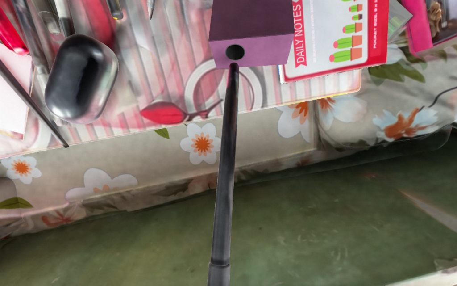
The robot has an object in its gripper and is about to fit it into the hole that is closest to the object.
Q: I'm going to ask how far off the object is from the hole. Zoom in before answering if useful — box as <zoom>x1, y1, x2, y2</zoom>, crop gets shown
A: <zoom>200, 20, 300, 120</zoom>
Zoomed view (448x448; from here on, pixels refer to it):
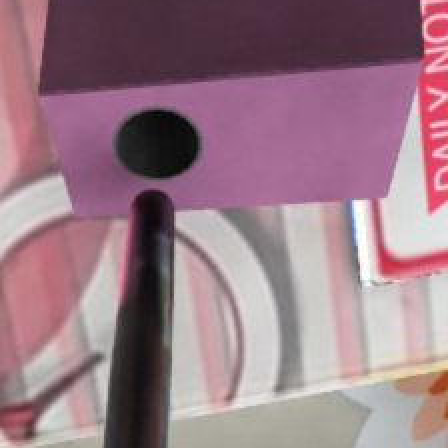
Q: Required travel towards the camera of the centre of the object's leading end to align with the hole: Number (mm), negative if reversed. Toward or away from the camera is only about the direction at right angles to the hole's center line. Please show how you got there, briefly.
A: Leading end at (153, 202), hole at (157, 145)
Gap along the axis ≈ 8.3 mm
Pushed straight in, it lands at (155, 160)
Its miss has a component of 15.1 px away from the camera
Scale that way ≈ 4.99 px/mm
Offset = 15.1 / 4.99 = 3.0 mm
Answer: 3.0
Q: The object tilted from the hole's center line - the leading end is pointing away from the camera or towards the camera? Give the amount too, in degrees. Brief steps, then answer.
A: If it were straight, the object would be seen about 48° from end-on
It's seen about 45° from end-on
Its back end leans 48 - 45 = 3° towards the camera, so its leading end points away from the camera
Answer: away, 3°
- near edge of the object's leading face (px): (154, 184)
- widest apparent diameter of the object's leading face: 44 px
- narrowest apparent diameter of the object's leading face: 34 px
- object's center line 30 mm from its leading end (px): (141, 361)
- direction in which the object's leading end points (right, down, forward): [0.07, -0.94, 0.33]
